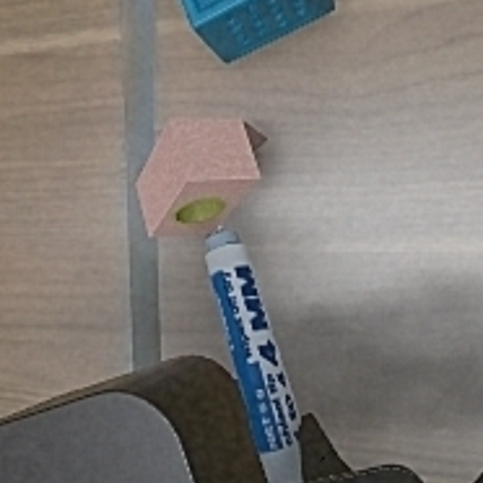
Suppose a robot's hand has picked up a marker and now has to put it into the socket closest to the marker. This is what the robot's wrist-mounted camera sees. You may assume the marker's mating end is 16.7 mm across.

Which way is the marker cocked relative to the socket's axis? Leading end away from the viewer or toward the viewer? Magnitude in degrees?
0°
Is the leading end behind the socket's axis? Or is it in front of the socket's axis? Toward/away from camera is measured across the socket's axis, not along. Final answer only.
behind
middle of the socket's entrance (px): (199, 211)
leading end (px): (219, 229)
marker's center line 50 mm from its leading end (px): (254, 351)
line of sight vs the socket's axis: 66°
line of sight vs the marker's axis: 69°
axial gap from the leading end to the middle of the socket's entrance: 4 mm
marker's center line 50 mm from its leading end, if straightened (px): (254, 351)
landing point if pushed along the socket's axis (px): (216, 220)
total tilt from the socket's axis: 0°
